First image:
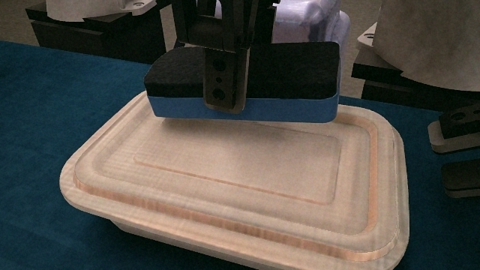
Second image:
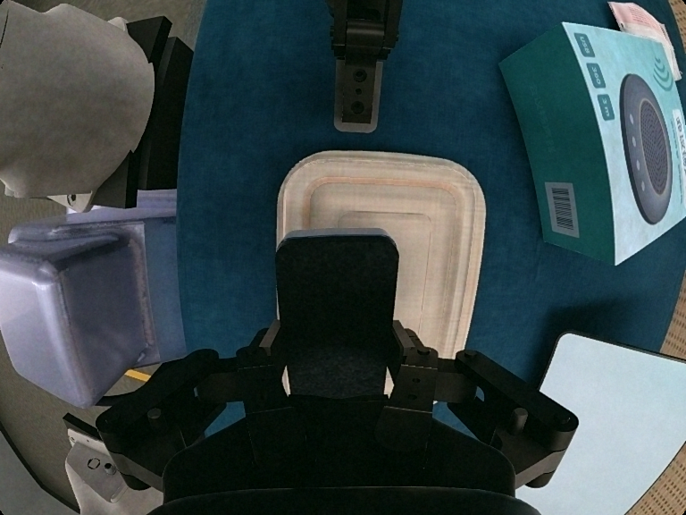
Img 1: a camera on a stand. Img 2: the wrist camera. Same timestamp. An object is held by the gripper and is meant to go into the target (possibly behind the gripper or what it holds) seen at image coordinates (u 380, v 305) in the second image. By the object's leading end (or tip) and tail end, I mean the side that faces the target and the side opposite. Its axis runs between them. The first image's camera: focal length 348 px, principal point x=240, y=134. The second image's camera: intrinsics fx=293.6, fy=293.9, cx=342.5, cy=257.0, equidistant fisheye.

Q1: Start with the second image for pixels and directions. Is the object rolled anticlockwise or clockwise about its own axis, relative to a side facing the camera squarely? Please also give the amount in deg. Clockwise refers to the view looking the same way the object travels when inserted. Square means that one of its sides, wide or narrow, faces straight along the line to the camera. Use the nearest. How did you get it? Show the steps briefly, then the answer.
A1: Across its leading end, its midline runs from x=288, y=325 to x=383, y=325
Square to the camera, that would run from x=288, y=326 to x=383, y=325
So it's rolled about 0°
Final answer: 0°
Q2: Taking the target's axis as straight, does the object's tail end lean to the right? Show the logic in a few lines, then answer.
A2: Leading end at x=336, y=326
20 mm back along its center line: x=336, y=348
If it were straight, that would be at x=336, y=343
The difference has a component of 1.1 px to the left
At about 1.97 px/mm, that's 1.1 / 1.97 = 0.6 mm
Its tail end leans asin(0.6 / 20) = 2° that way, so its leading end points to the right
Final answer: No
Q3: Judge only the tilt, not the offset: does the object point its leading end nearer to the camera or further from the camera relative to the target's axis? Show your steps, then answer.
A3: Leading end at x=336, y=326
20 mm back along its center line: x=336, y=348
If it were straight, that would be at x=336, y=343
The difference has a component of 4.4 px further from the camera
At about 1.69 px/mm, that's 4.4 / 1.69 = 2.6 mm
Its tail end leans asin(2.6 / 20) = 7° that way, so its leading end points nearer to the camera
Final answer: Nearer
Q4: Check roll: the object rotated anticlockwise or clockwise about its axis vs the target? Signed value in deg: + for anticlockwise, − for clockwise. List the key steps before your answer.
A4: Across its leading end, its midline runs from x=288, y=325 to x=383, y=325
Matched to the target, that would run from x=288, y=324 to x=383, y=326
So it's rolled about 2° anticlockwise
Final answer: +2
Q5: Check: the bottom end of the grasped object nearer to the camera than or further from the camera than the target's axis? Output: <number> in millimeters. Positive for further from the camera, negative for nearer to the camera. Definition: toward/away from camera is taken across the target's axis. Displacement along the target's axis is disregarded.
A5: +0.8
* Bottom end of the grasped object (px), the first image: x=243, y=97
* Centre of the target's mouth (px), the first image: x=241, y=142
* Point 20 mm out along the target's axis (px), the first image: x=240, y=114
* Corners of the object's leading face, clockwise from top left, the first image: x=179, y=77, x=342, y=76, x=335, y=125, x=142, y=118
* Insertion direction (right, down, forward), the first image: [0.03, 0.79, 0.61]
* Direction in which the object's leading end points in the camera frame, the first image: [0.15, 0.81, 0.57]
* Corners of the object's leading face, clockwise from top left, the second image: x=281, y=227, x=391, y=227, x=376, y=393, x=296, y=393
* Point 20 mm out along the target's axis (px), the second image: x=385, y=319
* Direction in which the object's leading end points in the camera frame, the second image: [-0.03, -0.36, 0.93]
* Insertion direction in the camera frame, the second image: [-0.03, -0.23, 0.97]
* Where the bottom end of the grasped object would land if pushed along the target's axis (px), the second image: x=336, y=315
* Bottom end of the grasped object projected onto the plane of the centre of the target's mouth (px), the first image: x=243, y=116
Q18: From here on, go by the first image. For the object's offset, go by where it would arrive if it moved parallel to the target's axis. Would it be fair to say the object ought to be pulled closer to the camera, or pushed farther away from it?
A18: pulled
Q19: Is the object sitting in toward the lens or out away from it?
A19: out
